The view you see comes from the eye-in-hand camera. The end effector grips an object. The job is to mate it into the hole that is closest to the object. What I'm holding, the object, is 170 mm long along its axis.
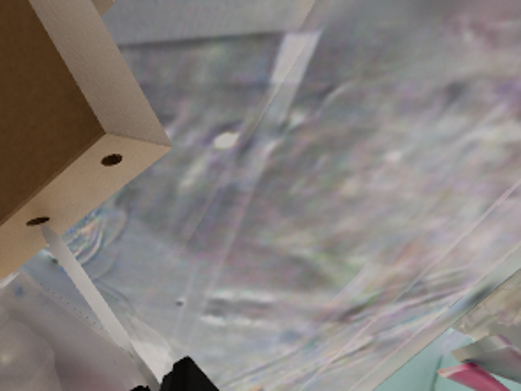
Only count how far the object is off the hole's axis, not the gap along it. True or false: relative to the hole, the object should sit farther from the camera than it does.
False

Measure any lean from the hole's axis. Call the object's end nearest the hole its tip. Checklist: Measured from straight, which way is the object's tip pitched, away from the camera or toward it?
The tip is pitched 7.4° away from the camera.

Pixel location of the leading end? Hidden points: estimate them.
[44, 226]

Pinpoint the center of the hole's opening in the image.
[38, 221]

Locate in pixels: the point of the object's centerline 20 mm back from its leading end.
[93, 297]

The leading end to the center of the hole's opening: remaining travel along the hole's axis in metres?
0.0004 m

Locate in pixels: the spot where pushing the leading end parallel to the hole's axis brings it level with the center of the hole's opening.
[43, 224]
